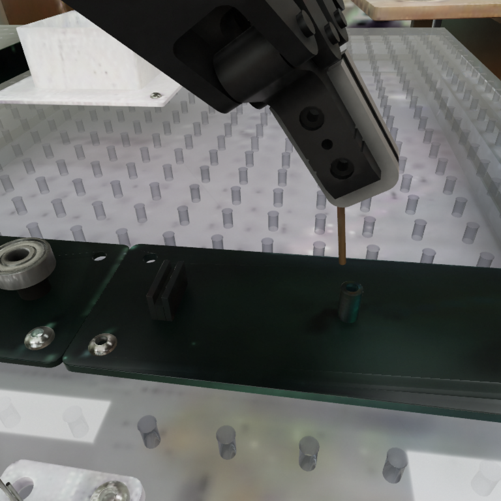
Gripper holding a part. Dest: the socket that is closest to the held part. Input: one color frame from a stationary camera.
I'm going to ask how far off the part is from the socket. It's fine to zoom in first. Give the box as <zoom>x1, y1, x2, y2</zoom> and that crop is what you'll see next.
<zoom>240, 170, 390, 320</zoom>
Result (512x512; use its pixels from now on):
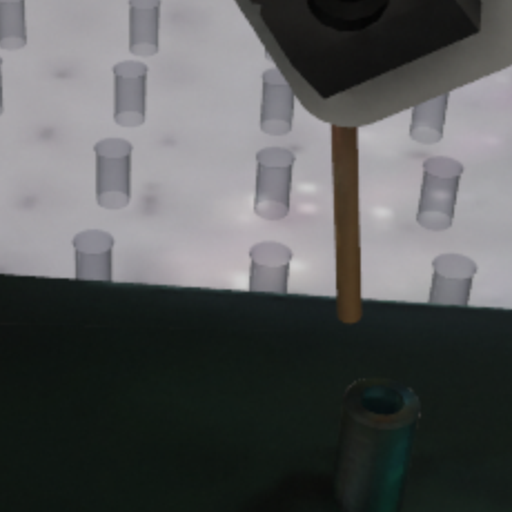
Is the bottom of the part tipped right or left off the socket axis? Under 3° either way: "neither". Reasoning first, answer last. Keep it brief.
Bottom at (349, 317)
20 mm back along its center line: (345, 154)
If it were straight, that would be at (370, 155)
The difference has a component of 25.1 px left
At about 10.61 px/mm, that's 25.1 / 10.61 = 2.4 mm
Its rear end leans asin(2.4 / 20) = 7° that way, so its bottom points right
=> right
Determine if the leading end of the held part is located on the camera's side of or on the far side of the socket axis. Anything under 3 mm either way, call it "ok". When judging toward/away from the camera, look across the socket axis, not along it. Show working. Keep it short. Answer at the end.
Bottom at (349, 317), socket at (381, 400)
Gap along the axis ≈ 6.8 mm
Pushed straight in, it lands at (343, 366)
Its miss has a component of 27.5 px away from the camera
Scale that way ≈ 6.19 px/mm
Offset = 27.5 / 6.19 = 4.4 mm
=> far side
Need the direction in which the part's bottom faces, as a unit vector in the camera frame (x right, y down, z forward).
[0.15, 0.80, 0.58]
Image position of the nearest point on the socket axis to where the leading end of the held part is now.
(389, 350)
